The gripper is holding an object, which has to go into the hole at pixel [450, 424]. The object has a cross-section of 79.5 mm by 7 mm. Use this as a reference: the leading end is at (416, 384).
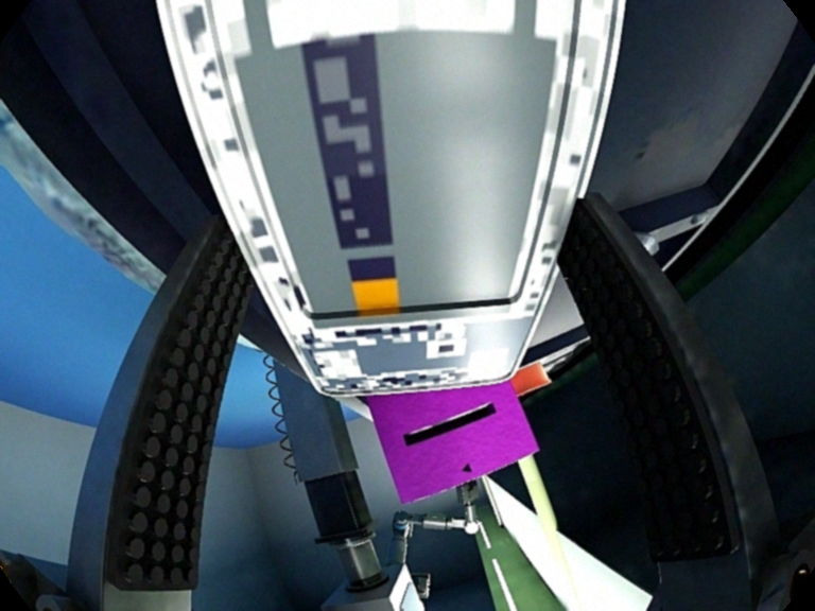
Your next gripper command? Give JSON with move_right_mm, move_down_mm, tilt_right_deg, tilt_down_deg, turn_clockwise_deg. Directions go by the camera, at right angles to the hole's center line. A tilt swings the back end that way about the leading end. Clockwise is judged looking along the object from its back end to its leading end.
{"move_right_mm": 25.5, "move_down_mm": 2.7, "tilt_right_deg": 0, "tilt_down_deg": 15, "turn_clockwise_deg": -14}
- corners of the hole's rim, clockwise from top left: (402, 434), (492, 401), (496, 412), (406, 446)
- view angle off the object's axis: 27°
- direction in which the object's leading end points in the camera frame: [0.04, 0.64, 0.76]
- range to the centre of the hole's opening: 29.3 cm
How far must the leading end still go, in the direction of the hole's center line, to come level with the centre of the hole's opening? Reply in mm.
Unclear from nearly end-on: probably 145 to 176 mm. A look from the side would help.
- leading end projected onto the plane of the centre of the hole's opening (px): (420, 422)
